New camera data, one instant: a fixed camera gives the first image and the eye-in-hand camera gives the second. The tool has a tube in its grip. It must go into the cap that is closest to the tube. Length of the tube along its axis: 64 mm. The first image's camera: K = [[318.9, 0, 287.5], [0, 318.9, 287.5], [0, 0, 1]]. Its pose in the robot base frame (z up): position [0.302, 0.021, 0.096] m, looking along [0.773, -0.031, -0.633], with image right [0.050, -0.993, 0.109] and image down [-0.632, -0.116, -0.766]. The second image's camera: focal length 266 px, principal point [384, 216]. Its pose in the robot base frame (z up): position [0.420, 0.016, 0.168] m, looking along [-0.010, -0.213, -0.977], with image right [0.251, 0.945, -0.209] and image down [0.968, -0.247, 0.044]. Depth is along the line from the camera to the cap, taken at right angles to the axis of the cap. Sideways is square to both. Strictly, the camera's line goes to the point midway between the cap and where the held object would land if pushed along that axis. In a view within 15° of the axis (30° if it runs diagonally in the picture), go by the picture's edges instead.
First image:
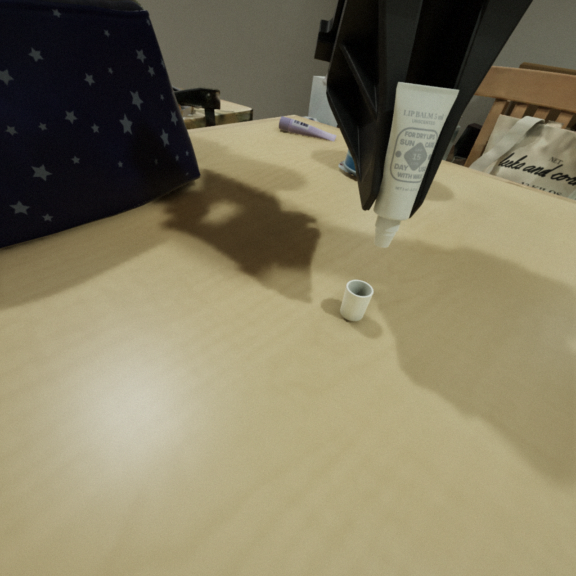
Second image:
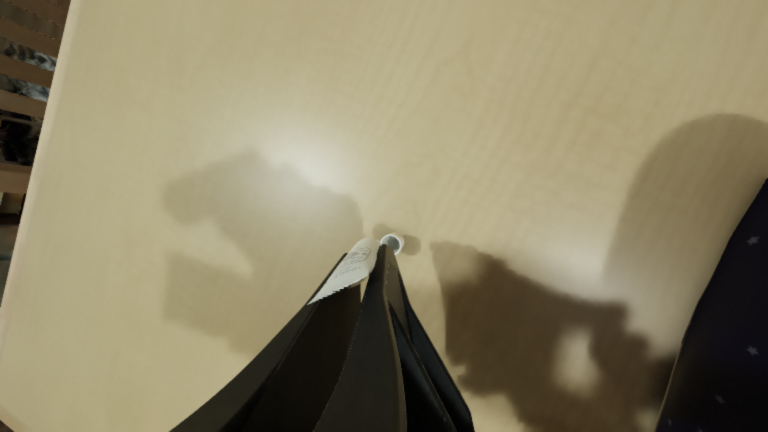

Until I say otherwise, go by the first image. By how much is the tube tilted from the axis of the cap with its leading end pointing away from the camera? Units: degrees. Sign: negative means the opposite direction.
-5
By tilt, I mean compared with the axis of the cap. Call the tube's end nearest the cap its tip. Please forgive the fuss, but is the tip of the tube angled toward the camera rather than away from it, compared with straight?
Yes
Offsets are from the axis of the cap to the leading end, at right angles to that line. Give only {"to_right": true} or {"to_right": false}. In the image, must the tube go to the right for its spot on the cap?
{"to_right": false}
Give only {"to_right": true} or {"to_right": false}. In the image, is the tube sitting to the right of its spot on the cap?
{"to_right": true}
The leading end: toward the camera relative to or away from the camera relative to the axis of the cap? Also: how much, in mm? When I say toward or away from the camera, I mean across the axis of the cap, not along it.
toward, 4.6 mm
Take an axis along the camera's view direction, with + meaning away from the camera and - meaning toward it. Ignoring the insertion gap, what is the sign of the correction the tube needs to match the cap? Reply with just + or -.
+
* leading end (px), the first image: [380, 245]
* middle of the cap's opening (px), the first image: [359, 288]
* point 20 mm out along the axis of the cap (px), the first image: [369, 258]
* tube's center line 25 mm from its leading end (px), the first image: [397, 192]
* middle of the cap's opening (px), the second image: [390, 245]
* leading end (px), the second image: [375, 245]
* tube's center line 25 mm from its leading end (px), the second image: [364, 257]
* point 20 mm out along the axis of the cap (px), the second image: [384, 250]
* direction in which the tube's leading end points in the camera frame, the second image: [0.19, -0.14, 0.97]
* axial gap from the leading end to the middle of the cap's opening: 31.0 mm
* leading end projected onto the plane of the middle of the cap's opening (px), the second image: [386, 238]
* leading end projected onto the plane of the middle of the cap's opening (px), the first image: [363, 294]
